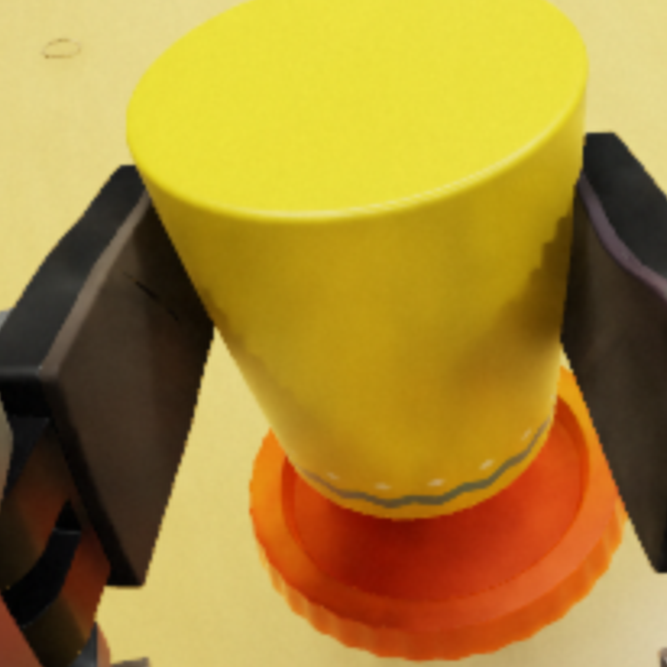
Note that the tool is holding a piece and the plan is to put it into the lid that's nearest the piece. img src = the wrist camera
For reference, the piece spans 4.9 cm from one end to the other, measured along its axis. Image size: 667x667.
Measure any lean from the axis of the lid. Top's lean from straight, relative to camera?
4° toward the camera.

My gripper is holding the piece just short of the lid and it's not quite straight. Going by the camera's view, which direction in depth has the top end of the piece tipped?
Toward the camera

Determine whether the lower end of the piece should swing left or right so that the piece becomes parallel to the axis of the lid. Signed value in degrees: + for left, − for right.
-1

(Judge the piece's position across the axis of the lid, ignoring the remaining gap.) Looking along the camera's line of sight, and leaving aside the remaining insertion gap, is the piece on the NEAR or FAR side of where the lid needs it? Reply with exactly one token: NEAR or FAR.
FAR

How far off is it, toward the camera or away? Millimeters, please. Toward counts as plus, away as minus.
-4.6 mm

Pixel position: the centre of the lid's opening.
(431, 465)

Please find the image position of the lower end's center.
(415, 402)

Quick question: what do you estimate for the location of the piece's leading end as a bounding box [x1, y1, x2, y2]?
[280, 304, 554, 521]

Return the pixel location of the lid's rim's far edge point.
(406, 361)

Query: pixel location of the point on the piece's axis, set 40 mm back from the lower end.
(365, 145)

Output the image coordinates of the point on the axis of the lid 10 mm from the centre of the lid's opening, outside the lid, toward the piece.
(420, 418)

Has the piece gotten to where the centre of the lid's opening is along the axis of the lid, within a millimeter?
no

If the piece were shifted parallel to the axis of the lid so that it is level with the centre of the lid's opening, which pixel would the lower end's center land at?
(424, 439)

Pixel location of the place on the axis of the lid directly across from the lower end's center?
(422, 429)

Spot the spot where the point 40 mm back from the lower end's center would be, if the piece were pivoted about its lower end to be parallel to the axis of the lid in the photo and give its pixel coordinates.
(354, 133)
